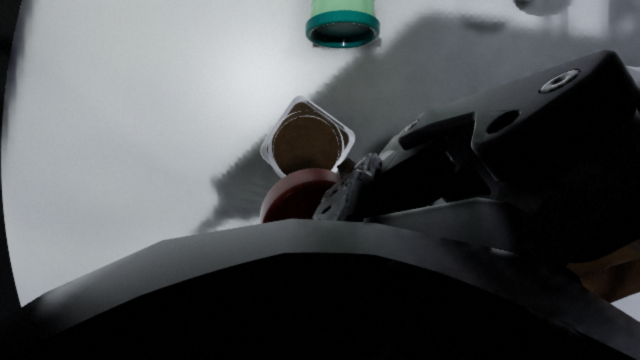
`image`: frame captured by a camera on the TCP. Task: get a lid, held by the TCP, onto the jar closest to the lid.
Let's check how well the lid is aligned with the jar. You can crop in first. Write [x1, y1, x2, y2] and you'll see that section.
[190, 50, 490, 350]
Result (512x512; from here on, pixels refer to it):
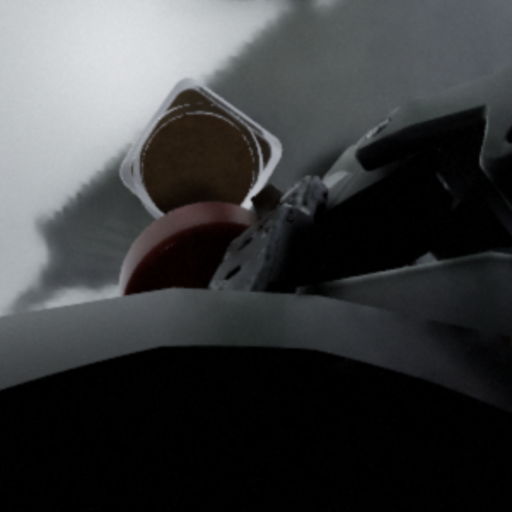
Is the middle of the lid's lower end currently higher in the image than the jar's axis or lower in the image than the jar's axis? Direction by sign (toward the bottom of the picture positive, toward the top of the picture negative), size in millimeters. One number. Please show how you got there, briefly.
Leading end at [206, 283], jar at [198, 170]
Gap along the axis ≈ 26.0 mm
Pushed straight on, it lands at [208, 257]
Its miss has a component of 87.1 px toward the bottom of the picture
Scale that way ≈ 3.34 px/mm
Offset = 87.1 / 3.34 = 26.1 mm
Answer: 26.1
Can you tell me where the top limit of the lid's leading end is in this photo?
[208, 200]
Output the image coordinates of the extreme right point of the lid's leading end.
[290, 276]
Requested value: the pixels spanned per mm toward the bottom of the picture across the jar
3.4
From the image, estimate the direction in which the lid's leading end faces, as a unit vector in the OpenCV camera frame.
[-0.18, -0.36, 0.92]
